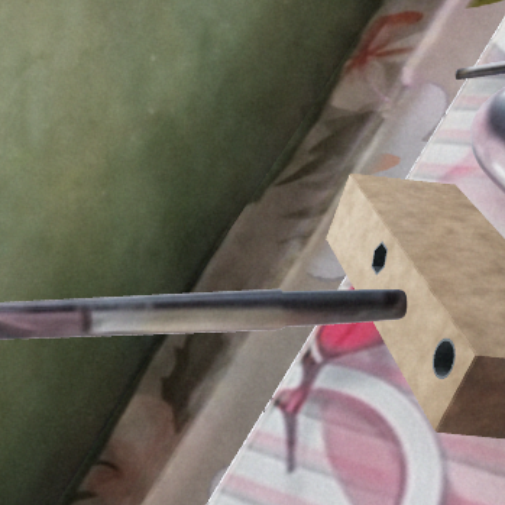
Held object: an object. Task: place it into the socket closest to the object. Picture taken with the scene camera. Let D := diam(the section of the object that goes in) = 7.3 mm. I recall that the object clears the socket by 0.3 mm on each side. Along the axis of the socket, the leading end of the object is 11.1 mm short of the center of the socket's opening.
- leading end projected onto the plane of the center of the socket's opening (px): x=455, y=309
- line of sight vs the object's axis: 83 degrees
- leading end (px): x=406, y=304
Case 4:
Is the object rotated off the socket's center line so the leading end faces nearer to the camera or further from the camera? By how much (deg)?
nearer, 19 degrees
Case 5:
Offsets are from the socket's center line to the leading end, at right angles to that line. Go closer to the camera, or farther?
Farther.
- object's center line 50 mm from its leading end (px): x=173, y=313
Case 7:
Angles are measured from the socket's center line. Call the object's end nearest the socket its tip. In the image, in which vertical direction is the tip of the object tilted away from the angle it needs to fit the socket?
Up
